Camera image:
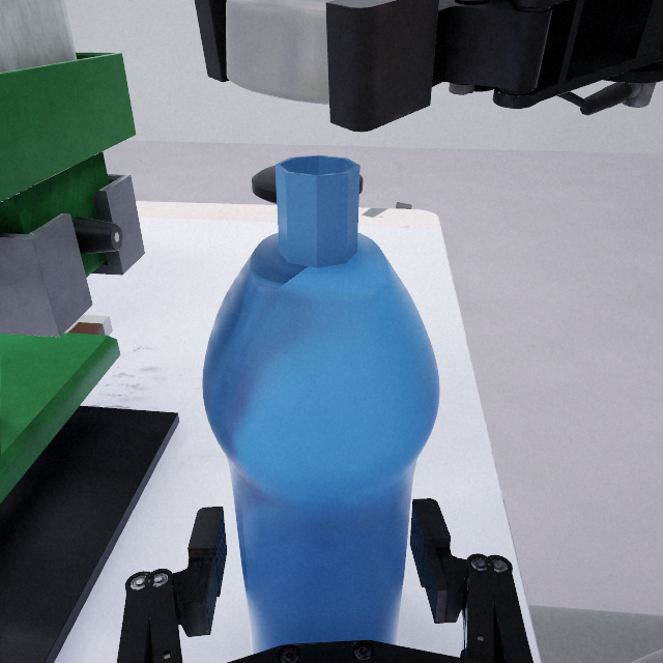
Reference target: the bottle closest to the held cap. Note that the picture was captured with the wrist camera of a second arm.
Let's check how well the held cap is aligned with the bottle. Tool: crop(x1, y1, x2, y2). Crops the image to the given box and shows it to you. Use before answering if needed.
crop(200, 0, 500, 300)
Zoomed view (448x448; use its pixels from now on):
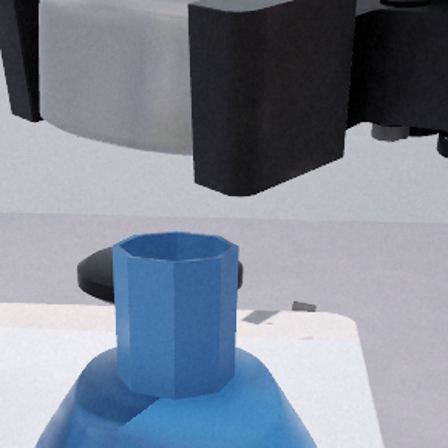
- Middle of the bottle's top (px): [175, 245]
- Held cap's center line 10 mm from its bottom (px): [174, 41]
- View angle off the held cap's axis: 79 degrees
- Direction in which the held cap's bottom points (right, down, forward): [-0.10, 0.81, 0.57]
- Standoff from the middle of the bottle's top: 16 mm
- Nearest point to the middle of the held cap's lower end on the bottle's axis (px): [174, 124]
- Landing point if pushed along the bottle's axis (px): [169, 248]

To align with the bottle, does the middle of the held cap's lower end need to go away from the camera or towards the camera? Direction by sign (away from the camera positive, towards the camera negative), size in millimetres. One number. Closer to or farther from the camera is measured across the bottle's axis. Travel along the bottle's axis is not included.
2

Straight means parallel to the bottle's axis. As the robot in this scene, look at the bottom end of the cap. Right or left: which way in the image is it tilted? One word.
left

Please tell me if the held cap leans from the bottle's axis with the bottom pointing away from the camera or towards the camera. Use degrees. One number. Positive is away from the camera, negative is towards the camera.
4
